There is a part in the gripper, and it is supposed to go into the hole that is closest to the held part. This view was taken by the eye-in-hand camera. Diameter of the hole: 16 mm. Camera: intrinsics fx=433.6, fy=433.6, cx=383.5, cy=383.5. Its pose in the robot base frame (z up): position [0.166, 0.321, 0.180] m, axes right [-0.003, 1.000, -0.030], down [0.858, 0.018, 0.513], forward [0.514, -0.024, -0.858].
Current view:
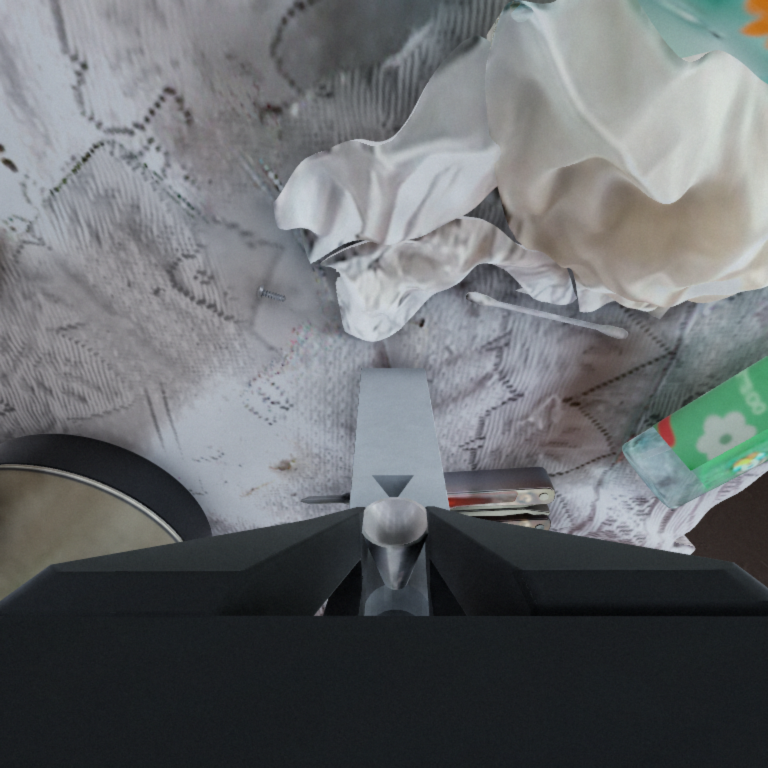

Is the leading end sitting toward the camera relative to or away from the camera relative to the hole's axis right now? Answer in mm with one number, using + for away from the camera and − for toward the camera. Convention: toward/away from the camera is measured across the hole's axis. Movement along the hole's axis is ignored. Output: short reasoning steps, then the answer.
Leading end at [395, 580], hole at [397, 614]
Gap along the axis ≈ 4.6 mm
Pushed straight in, it lands at [395, 592]
Its miss has a component of 21.5 px away from the camera
Scale that way ≈ 3.95 px/mm
Offset = 21.5 / 3.95 = 5.4 mm
Final answer: 5.4
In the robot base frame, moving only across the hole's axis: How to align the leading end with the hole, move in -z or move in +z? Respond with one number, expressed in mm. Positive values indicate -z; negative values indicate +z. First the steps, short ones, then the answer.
Move right ≈ 0.6 mm, along [0.00, 1.00, 0.02]
Move away from the camera ≈ -5.4 mm, along [0.00, 0.02, -1.00]
z: 0.6 × 0.02 + -5.4 × -1.0 = 5.4 mm
Final answer: -5.4
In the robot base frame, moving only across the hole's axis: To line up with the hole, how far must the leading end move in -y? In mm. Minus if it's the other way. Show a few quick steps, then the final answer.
Move right ≈ 0.6 mm, along [0.00, 1.00, 0.02]
Move away from the camera ≈ -5.4 mm, along [0.00, 0.02, -1.00]
y: 0.6 × 1.0 + -5.4 × 0.02 = 0.5 mm
Final answer: -0.5
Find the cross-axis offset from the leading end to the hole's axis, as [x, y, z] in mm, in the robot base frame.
[0.0, 0.5, 5.5]
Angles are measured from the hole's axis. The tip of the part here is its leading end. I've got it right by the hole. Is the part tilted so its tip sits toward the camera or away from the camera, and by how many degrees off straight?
Tip toward the camera, 6°
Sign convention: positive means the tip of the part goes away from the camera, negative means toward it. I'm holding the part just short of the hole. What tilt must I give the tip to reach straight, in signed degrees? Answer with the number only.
6
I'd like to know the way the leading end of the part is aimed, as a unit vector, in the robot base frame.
[0.99, 0.01, 0.10]
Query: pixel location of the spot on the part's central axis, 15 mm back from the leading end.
[396, 533]
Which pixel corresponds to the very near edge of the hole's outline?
[396, 649]
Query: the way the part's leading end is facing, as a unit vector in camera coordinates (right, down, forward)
[0.01, 0.91, 0.43]
